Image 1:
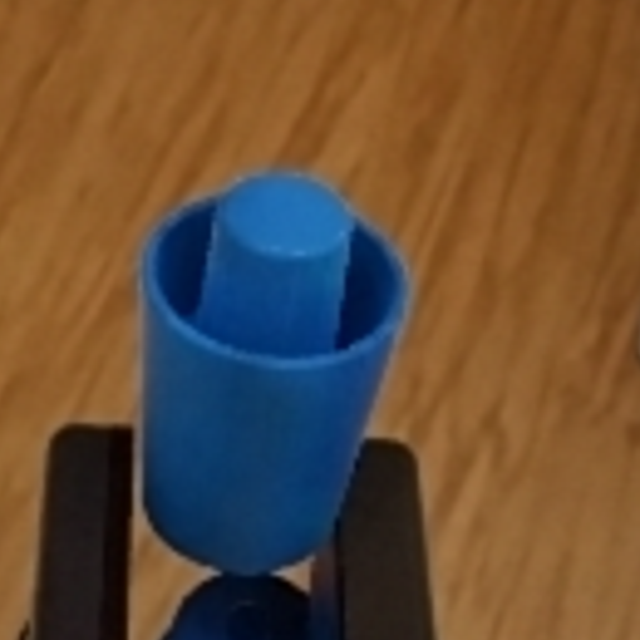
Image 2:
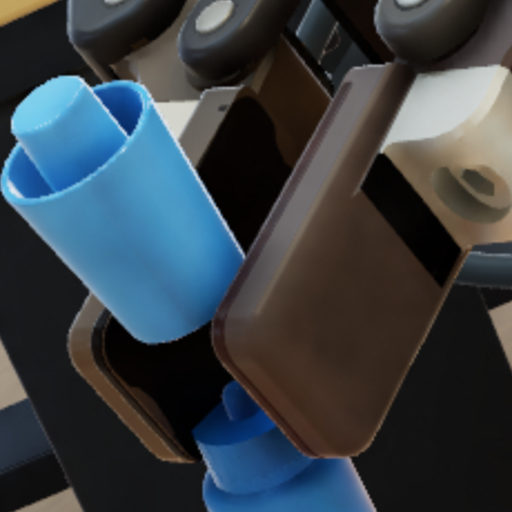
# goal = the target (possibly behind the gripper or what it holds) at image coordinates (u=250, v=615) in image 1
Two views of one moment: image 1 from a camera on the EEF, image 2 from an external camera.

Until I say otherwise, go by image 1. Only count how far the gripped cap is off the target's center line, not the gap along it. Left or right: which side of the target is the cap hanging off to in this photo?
left

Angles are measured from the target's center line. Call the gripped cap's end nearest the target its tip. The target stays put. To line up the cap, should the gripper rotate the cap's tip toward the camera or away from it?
Rotate the tip 11° away from the camera.

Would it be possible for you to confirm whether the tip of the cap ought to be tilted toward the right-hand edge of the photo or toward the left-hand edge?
It ought to be tilted toward the right-hand edge.

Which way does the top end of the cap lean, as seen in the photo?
Right

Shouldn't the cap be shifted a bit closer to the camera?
Yes

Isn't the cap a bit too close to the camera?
No

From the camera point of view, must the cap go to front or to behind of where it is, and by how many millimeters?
To front, 1.9 mm
